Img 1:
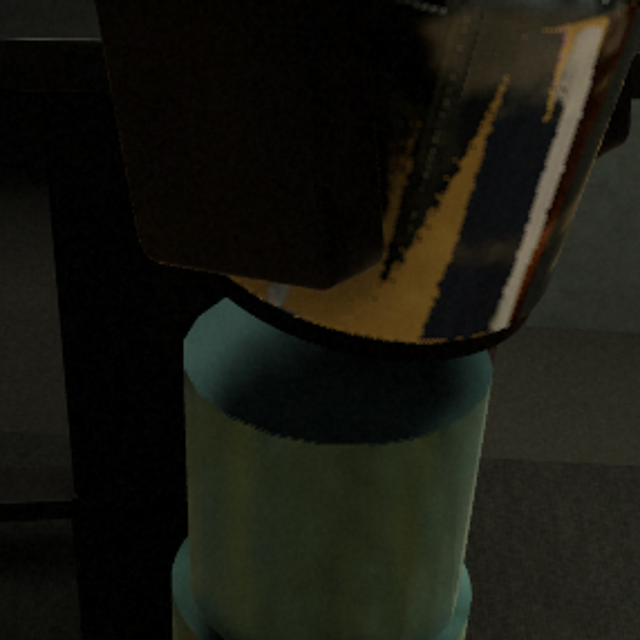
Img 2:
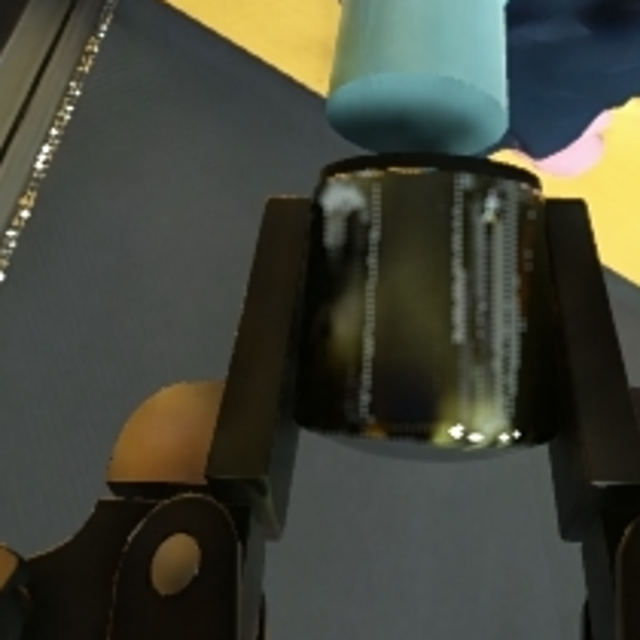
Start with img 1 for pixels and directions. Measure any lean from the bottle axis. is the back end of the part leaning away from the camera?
no
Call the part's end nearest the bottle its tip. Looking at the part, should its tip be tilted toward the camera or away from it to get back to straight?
toward
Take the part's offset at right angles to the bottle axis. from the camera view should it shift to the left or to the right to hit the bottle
to the left
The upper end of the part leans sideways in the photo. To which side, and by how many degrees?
Right, 7°
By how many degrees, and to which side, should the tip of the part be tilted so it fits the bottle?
7° to the right
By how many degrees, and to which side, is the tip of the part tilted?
7° to the left
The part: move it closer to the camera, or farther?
Closer
